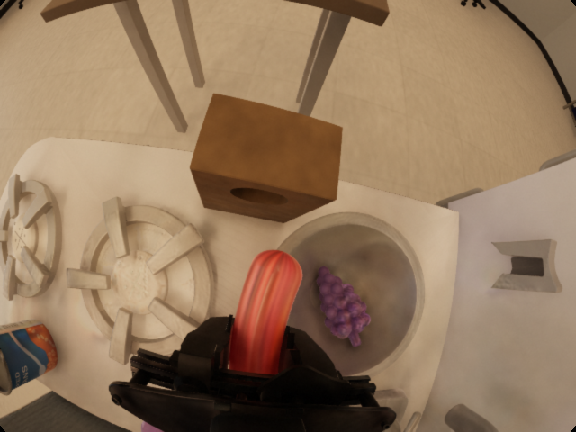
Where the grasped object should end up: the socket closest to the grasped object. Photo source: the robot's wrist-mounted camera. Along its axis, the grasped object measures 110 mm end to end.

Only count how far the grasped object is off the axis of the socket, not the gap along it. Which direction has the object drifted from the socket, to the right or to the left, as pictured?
It has drifted to the right.
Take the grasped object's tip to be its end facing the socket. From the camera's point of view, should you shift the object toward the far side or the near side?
The far side
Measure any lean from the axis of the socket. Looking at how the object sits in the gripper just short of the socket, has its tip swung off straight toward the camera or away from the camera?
Its tip has swung 5° toward the camera.
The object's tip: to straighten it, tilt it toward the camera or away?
Away, by 5°.
